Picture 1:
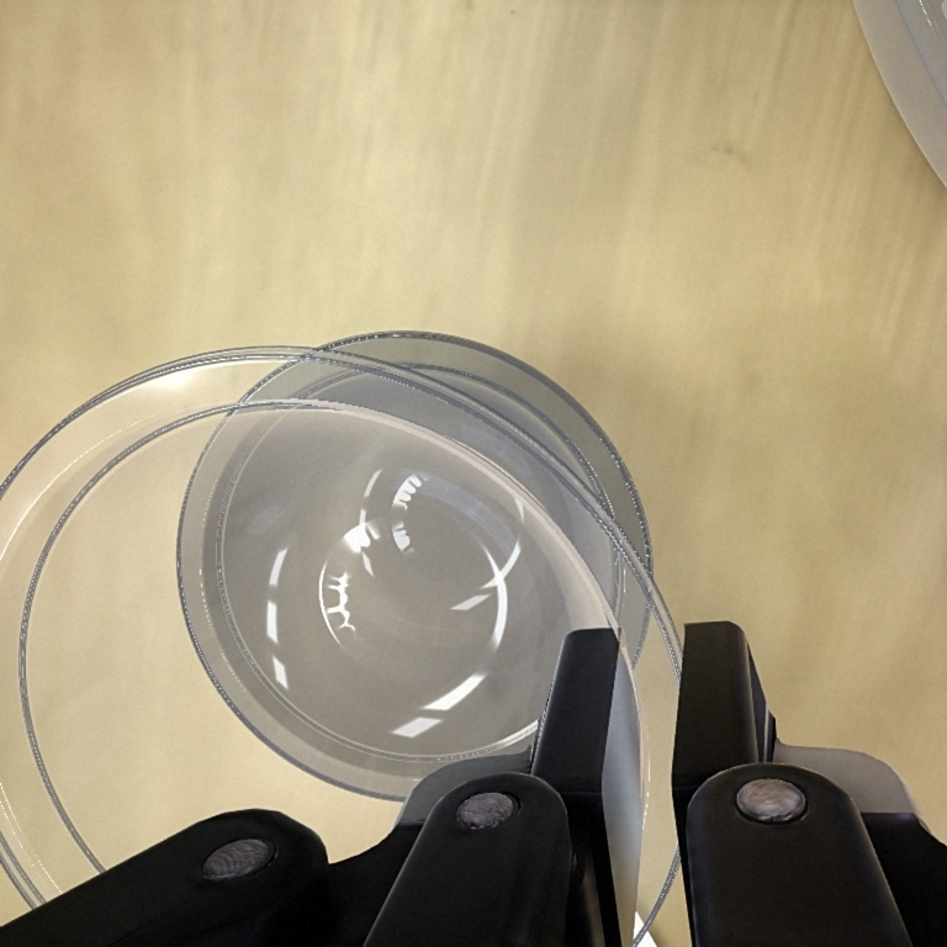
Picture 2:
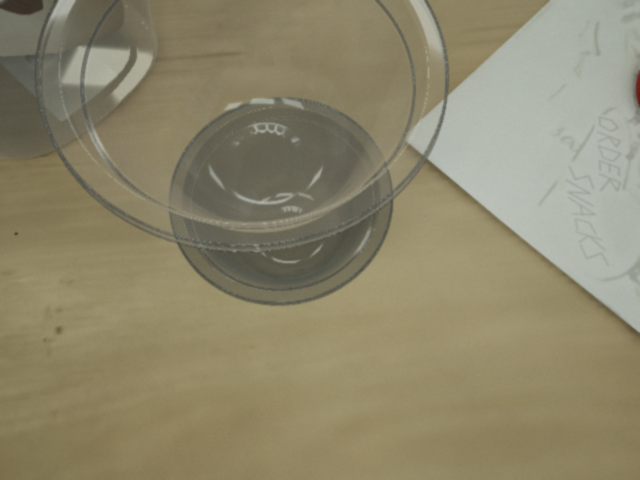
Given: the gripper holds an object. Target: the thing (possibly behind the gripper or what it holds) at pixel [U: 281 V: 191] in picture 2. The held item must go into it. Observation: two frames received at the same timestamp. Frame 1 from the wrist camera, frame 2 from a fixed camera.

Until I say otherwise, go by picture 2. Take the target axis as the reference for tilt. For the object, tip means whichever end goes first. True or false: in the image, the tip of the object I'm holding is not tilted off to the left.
False
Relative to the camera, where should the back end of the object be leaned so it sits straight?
Away from the camera
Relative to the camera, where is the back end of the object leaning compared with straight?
Toward the camera
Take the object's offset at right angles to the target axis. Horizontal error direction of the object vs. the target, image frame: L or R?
L
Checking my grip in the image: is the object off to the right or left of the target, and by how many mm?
Left, 3 mm
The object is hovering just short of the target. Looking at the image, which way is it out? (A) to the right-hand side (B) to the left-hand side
B
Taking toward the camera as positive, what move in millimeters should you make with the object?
4 mm
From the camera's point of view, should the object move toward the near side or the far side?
Toward the near side.
